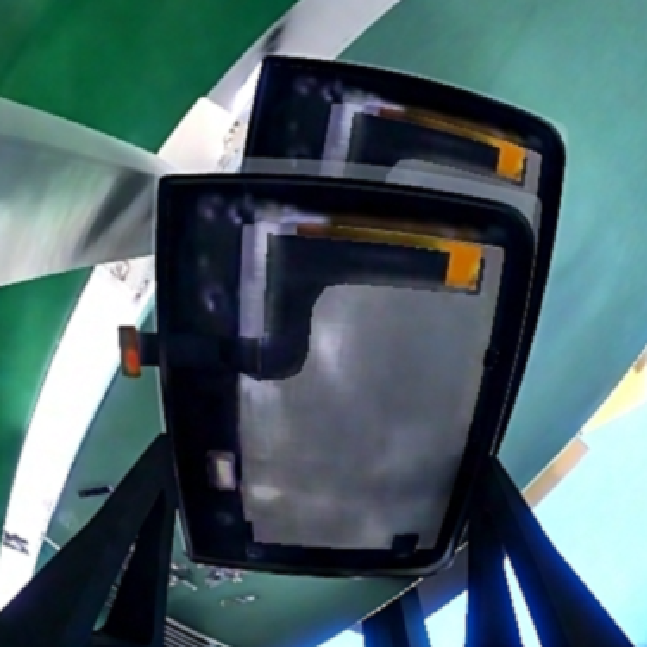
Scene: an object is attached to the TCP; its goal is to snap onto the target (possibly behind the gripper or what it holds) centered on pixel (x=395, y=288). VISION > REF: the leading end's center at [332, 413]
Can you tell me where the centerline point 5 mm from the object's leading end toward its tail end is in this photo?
[332, 422]

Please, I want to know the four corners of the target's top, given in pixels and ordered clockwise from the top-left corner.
[262, 53], [570, 127], [485, 489], [213, 460]

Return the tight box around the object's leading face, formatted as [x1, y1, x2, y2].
[155, 160, 542, 568]

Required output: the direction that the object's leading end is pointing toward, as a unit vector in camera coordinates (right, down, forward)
[-0.01, -0.33, 0.94]

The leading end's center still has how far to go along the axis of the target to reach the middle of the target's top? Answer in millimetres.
Hard to tell from nearly end-on: roughly 0 to 8 mm. A side view would help.

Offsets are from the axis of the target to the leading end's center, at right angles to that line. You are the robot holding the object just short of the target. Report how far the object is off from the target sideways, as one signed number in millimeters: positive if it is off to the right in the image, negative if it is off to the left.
-27.4 mm

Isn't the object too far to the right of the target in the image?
No

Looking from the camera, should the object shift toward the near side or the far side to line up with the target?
Near side

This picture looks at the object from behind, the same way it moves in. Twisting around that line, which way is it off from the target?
Counterclockwise.

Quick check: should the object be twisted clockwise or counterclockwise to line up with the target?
clockwise
